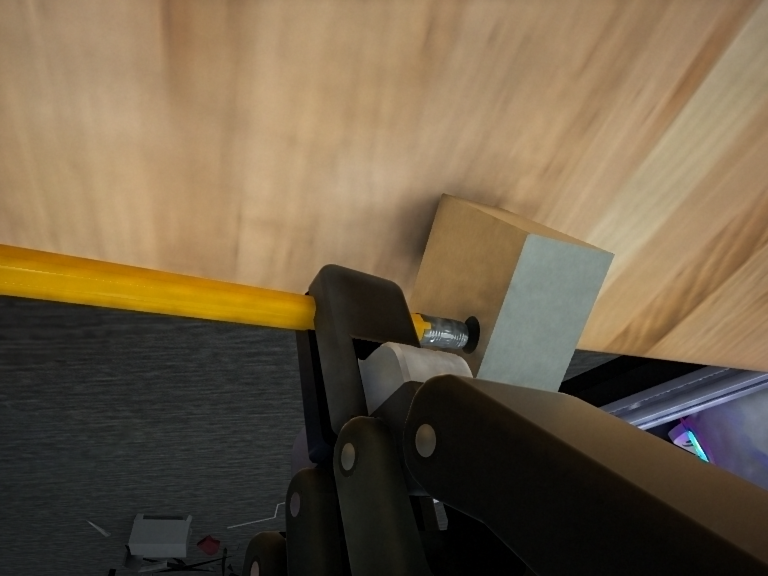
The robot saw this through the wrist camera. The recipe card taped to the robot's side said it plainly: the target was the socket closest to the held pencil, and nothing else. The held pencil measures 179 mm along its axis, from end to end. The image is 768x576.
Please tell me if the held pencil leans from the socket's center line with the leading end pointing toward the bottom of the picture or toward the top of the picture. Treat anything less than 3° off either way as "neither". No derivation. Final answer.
neither
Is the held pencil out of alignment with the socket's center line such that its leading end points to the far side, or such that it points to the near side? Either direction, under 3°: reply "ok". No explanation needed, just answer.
far side
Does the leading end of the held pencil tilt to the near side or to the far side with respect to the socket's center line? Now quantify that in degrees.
19° to the far side
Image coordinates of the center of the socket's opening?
(469, 334)
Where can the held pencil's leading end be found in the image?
(458, 335)
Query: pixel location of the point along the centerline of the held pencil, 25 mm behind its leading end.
(385, 324)
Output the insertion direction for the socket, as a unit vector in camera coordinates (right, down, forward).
[0.94, 0.18, 0.29]
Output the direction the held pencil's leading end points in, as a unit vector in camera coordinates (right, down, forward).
[0.80, 0.16, 0.58]
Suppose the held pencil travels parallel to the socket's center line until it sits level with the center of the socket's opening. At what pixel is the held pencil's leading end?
(470, 337)
